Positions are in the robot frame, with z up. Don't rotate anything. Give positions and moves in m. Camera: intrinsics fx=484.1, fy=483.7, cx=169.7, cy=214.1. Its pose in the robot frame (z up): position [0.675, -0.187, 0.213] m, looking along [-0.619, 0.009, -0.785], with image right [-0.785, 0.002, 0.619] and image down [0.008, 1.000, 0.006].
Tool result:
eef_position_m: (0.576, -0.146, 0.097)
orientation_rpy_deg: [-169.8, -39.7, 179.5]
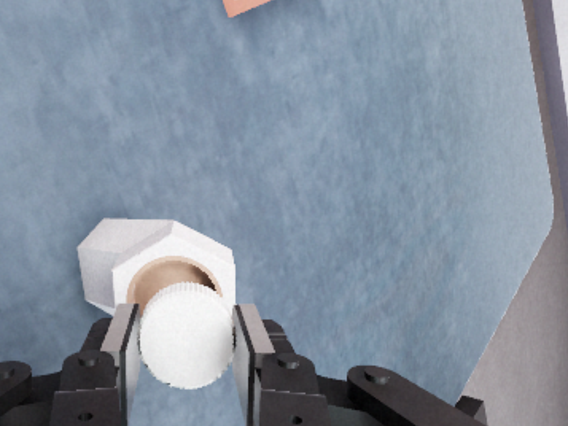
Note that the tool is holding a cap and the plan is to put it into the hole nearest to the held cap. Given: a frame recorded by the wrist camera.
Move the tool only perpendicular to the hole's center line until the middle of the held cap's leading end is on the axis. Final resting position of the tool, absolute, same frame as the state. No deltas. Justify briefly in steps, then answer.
Now at (0.576, -0.146, 0.097)
Move by (0.004, 0.000, -0.004)
x: 0.576 + 0.004 = 0.580
y: -0.146 + 0.000 = -0.146
z: 0.097 - 0.004 = 0.093
Answer: (0.580, -0.146, 0.093)
